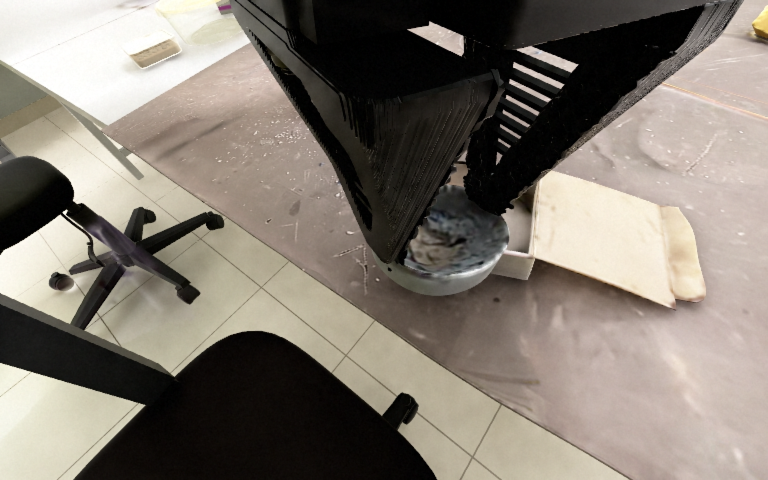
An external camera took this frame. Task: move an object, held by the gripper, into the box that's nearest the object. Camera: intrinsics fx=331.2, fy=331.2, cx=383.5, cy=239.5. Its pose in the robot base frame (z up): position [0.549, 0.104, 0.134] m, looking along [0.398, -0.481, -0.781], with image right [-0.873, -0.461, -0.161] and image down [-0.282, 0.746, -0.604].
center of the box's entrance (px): (476, 200)
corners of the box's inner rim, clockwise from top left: (434, 159), (542, 169), (533, 254), (406, 233)
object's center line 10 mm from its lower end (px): (435, 230)
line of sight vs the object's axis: 43°
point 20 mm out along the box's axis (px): (479, 166)
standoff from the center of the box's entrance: 5.0 mm
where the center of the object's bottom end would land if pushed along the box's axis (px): (433, 255)
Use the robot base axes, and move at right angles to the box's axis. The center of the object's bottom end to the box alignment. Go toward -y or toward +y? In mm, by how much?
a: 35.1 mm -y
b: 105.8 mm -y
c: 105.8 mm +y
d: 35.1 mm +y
a
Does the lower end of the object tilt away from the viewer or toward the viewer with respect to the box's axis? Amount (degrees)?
7° toward
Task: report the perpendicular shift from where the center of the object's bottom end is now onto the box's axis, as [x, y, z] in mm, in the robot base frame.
[-6.5, -35.1, 0.0]
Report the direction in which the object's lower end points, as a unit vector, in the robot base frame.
[0.10, 0.16, -0.98]
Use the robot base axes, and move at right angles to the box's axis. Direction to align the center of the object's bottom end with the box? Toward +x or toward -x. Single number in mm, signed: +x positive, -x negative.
-6.5
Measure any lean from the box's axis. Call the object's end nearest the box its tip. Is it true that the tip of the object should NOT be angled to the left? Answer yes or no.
yes
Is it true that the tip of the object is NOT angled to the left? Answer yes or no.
no
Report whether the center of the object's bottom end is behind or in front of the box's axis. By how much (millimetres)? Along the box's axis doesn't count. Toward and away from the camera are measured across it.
30.8 mm in front
